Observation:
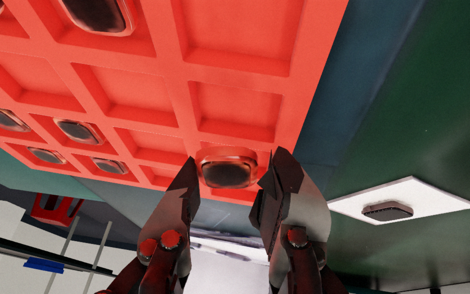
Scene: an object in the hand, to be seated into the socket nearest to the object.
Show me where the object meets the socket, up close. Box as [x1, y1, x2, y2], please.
[140, 40, 330, 230]
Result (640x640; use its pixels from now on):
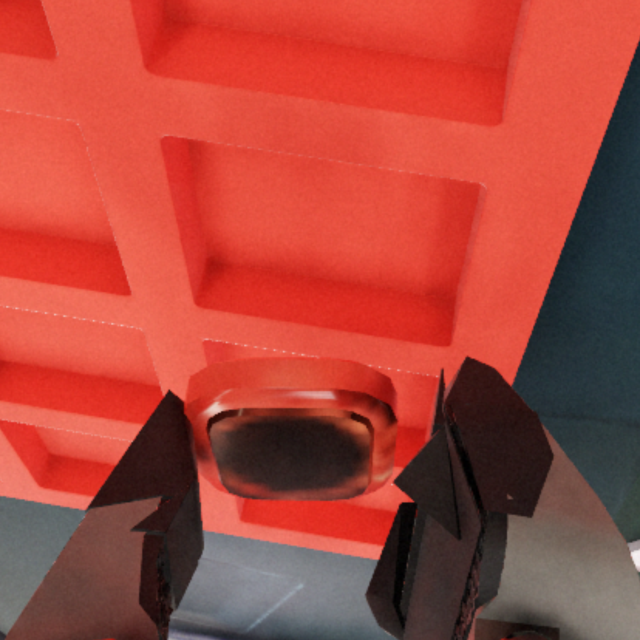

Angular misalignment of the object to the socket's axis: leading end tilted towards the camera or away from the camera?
Away

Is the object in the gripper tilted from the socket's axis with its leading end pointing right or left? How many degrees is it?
8.0 deg left

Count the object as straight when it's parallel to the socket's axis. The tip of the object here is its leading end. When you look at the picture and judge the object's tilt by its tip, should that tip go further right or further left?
The tip should go further right.

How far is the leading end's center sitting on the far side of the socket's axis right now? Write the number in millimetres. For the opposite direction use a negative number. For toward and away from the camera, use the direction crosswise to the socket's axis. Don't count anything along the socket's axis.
+0.7
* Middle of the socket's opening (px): (321, 255)
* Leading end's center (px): (294, 408)
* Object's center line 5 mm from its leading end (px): (293, 436)
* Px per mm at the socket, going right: 5.7
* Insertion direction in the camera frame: [0.16, -0.87, 0.47]
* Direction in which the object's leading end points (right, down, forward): [0.02, -0.86, 0.51]
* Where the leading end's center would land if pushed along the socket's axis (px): (323, 257)
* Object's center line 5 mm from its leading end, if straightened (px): (289, 436)
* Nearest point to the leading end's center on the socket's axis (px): (292, 406)
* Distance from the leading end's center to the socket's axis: 0.9 mm
